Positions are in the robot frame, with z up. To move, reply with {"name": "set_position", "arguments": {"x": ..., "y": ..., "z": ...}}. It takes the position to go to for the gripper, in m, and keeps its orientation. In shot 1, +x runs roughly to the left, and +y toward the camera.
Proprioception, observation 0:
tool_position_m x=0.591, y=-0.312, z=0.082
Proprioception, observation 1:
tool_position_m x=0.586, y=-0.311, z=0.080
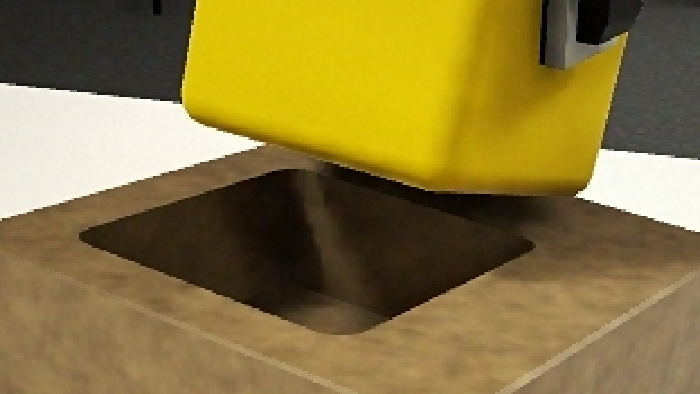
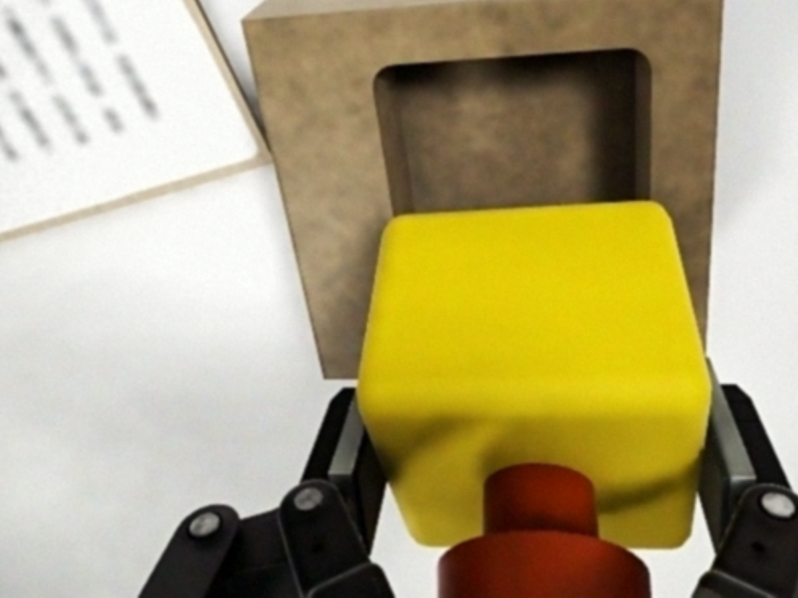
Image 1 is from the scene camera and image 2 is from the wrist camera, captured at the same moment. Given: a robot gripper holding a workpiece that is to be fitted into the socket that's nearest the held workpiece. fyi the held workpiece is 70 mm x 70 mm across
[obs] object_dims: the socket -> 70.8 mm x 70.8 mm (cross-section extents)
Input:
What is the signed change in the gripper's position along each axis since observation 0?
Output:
x=-0.005, y=0.001, z=-0.002

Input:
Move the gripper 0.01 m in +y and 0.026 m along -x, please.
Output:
{"name": "set_position", "arguments": {"x": 0.560, "y": -0.301, "z": 0.080}}
